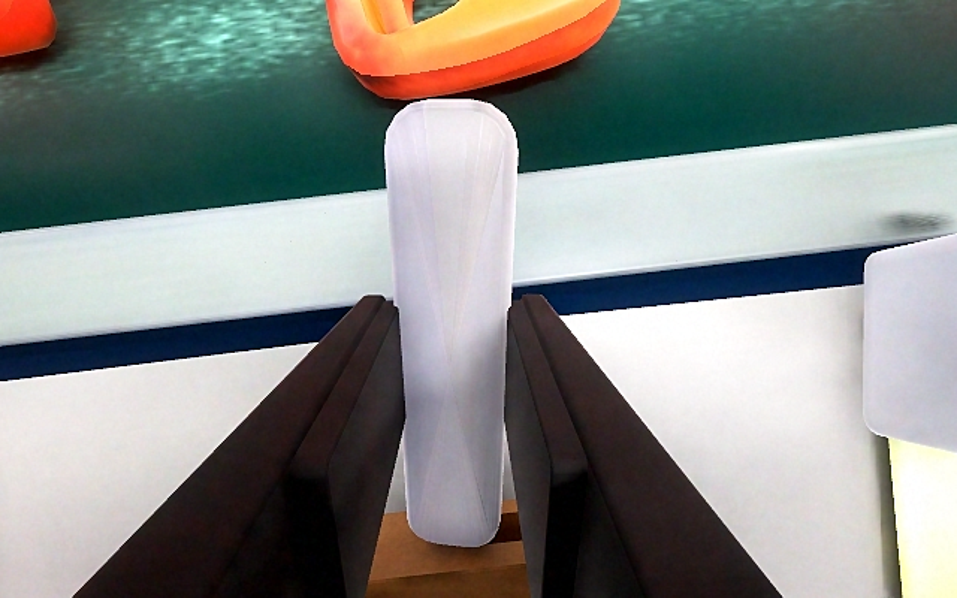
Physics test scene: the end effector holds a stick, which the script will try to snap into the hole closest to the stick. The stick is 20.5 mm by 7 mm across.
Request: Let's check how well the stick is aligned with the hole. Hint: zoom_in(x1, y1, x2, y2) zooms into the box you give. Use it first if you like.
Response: zoom_in(170, 88, 680, 598)
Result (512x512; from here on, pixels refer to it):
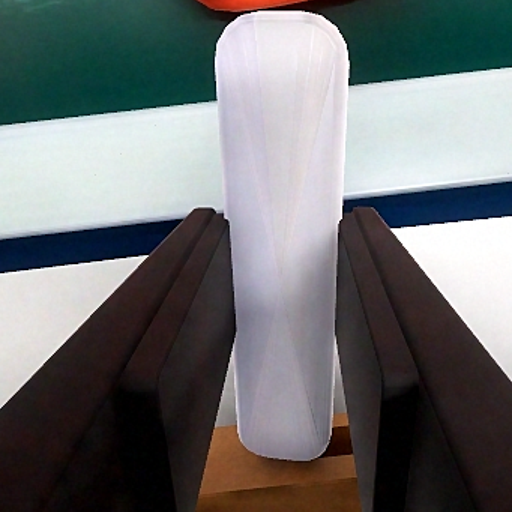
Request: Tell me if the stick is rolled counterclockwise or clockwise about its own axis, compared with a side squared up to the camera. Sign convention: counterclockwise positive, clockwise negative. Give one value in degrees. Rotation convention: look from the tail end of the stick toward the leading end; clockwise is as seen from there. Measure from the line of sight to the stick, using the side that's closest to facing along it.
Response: -10
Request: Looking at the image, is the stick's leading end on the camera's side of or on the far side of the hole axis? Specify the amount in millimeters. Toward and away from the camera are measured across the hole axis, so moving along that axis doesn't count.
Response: camera's side, 1.5 mm
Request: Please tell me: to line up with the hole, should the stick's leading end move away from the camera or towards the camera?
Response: away
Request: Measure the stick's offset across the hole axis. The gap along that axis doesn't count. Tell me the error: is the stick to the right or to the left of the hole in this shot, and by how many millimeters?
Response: To the left, 15.0 millimeters
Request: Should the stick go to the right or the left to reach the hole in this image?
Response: The right
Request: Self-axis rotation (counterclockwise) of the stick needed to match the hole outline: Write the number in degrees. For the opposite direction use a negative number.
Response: 7
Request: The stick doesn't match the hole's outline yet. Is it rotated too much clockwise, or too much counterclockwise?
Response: It's rotated too much clockwise.
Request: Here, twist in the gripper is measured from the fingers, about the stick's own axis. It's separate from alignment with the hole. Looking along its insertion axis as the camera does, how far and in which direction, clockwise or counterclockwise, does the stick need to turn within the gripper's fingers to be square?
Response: It needs to turn 8° counterclockwise in the fingers.
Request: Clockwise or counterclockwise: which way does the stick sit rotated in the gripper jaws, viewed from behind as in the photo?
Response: Clockwise
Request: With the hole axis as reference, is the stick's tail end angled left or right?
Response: right
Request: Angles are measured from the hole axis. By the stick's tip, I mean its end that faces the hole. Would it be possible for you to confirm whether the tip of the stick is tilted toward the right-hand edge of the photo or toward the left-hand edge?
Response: It is tilted toward the left-hand edge.
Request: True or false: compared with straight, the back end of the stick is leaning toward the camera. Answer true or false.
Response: true
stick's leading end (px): [284, 449]
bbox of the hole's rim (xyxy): [301, 420, 400, 458]
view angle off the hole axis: 51°
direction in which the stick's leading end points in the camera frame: [-0.01, 0.94, 0.34]
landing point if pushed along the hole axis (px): [285, 454]
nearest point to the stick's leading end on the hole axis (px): [350, 434]
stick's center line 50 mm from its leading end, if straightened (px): [254, 231]
